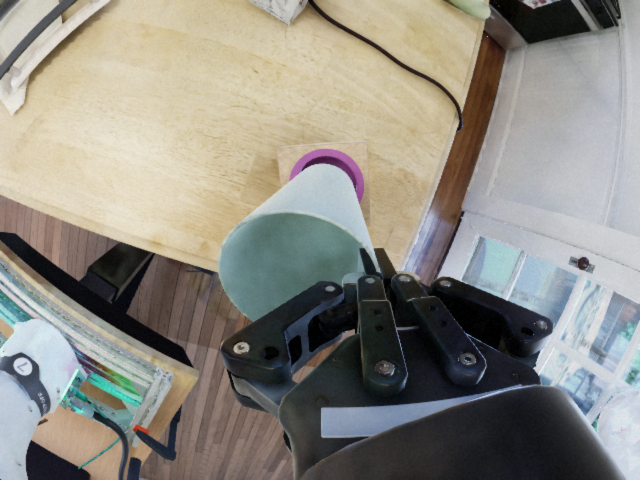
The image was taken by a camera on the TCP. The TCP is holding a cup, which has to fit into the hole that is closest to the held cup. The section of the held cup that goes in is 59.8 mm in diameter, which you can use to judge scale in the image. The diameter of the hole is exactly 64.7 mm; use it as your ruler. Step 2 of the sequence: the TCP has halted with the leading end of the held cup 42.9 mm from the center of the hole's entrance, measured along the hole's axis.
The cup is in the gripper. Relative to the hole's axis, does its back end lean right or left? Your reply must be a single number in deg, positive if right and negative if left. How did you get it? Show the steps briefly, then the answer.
Leading end at [323, 192]
50 mm back along its center line: [316, 217]
If it were straight, that would be at [316, 207]
The difference has a component of 0.7 px left
At about 1.32 px/mm, that's 0.7 / 1.32 = 0.5 mm
Its back end leans asin(0.5 / 50) = 1° that way, so its leading end points right
Answer: -1
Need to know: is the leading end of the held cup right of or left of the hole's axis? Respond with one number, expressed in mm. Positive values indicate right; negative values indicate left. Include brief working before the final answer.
Leading end at [323, 192], hole at [326, 186]
Gap along the axis ≈ 42.9 mm
Pushed straight in, it lands at [328, 183]
Its miss has a component of 1.9 px right
Scale that way ≈ 0.94 px/mm
Offset = 1.9 / 0.94 = 2.0 mm
Answer: 2.0
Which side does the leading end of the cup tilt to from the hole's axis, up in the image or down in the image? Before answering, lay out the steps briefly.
Leading end at [323, 192]
50 mm back along its center line: [316, 217]
If it were straight, that would be at [316, 207]
The difference has a component of 10.4 px down in the image
At about 1.27 px/mm, that's 10.4 / 1.27 = 8.2 mm
Its back end leans asin(8.2 / 50) = 9° that way, so its leading end points up in the image
Answer: up
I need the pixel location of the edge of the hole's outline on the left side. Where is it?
[296, 185]
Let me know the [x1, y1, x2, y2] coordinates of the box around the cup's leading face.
[293, 163, 354, 219]
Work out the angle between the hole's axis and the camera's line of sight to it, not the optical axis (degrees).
13°
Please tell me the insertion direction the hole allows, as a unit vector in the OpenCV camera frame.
[0.12, -0.38, 0.92]
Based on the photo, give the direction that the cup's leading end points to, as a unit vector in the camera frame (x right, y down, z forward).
[0.13, -0.53, 0.84]
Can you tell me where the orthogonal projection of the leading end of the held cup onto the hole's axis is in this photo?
[321, 195]
